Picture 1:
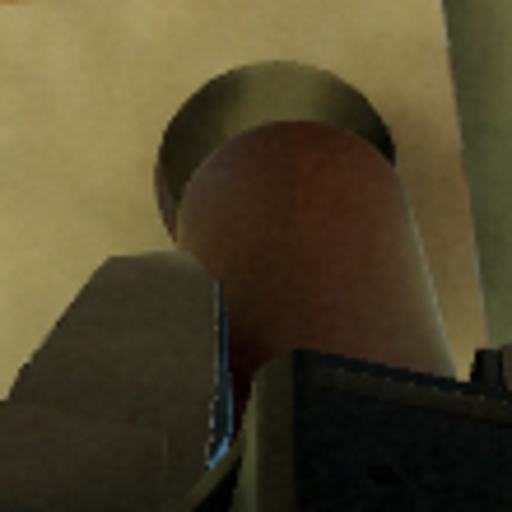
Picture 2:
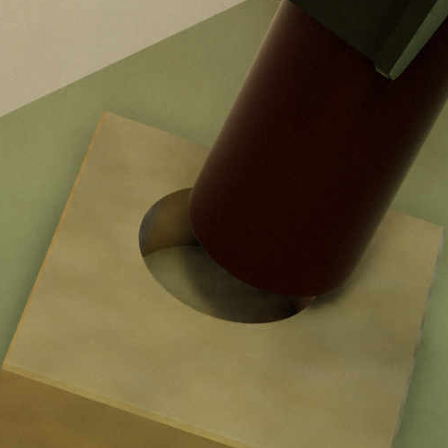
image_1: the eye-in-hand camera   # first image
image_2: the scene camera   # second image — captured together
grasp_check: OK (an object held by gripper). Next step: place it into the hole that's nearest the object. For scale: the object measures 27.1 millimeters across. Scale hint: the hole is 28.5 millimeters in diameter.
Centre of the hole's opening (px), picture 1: (277, 181)
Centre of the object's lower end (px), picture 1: (294, 230)
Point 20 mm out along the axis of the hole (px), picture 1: (275, 227)
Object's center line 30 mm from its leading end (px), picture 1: (306, 335)
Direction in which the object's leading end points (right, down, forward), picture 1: [-0.02, -0.30, 0.95]
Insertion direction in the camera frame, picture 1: [0.02, -0.22, 0.98]
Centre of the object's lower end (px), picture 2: (272, 232)
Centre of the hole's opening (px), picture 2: (231, 253)
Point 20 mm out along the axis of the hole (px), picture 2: (266, 158)
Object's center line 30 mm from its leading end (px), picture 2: (345, 88)
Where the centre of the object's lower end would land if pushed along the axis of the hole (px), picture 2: (263, 257)
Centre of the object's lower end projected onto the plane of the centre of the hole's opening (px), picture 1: (294, 217)
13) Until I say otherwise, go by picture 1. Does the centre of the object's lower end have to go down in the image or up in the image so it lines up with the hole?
Up
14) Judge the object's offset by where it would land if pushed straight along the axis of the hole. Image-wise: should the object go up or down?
Up
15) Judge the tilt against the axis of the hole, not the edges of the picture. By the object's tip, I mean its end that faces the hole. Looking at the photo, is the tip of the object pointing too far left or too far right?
It's pointing too far left.
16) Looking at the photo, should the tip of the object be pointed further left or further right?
It should be pointed further right.
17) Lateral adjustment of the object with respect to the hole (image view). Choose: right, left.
Left
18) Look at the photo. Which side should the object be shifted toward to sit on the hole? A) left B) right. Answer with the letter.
A
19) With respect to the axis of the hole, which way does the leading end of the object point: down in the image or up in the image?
Up
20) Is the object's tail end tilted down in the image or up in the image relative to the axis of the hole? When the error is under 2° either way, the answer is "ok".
Down
